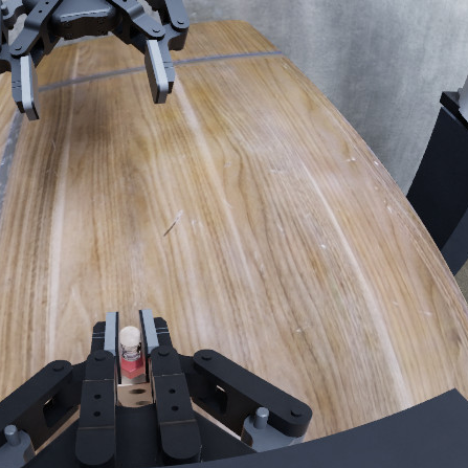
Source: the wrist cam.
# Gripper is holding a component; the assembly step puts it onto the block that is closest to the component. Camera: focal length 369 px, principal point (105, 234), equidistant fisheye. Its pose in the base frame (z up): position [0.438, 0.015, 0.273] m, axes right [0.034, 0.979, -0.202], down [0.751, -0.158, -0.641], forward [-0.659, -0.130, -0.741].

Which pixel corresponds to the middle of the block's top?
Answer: (132, 361)

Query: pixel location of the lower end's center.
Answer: (131, 360)

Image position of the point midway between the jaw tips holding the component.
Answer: (130, 331)

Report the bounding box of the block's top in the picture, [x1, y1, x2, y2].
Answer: [107, 336, 159, 387]

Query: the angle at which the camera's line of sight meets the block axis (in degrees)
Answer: 22°

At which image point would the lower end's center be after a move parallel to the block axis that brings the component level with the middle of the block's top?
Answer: (132, 362)

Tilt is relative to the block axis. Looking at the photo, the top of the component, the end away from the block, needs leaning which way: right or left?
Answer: left

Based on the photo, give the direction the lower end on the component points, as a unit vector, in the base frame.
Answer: [0.01, -0.12, -0.99]

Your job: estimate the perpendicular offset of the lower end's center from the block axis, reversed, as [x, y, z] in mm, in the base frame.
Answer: [-0.4, -0.2, 0.0]

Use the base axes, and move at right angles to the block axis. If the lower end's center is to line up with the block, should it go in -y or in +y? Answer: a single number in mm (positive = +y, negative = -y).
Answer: -0.2
